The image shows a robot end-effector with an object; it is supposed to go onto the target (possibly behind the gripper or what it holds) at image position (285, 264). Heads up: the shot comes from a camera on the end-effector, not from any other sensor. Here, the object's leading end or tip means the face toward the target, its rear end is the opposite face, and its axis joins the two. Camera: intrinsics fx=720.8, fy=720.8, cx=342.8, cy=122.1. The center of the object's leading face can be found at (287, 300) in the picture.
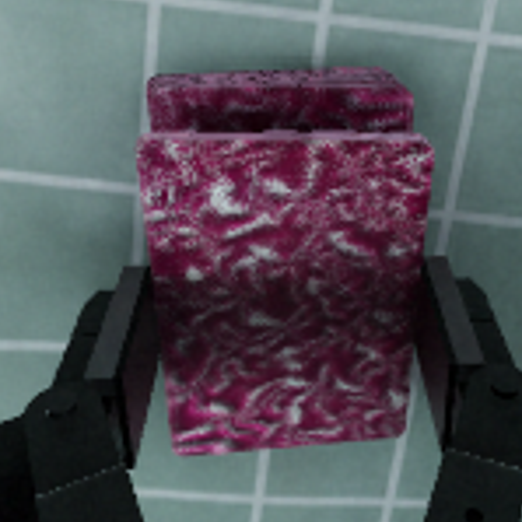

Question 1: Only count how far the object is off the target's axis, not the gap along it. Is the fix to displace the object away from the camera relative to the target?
No
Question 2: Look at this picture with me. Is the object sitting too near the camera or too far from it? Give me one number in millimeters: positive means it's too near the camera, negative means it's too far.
-3 mm
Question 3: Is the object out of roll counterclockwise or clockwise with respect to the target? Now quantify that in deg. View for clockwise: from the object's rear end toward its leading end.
0°
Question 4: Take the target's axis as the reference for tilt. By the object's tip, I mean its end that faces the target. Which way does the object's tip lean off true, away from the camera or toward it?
Toward
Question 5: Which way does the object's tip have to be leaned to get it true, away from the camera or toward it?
Away
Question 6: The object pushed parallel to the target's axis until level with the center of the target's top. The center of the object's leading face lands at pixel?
(287, 274)
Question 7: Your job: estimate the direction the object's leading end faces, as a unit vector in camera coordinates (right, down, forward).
[-0.07, -0.47, 0.88]
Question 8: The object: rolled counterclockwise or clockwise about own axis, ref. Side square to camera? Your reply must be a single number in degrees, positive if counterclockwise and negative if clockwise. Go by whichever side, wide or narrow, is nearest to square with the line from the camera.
1
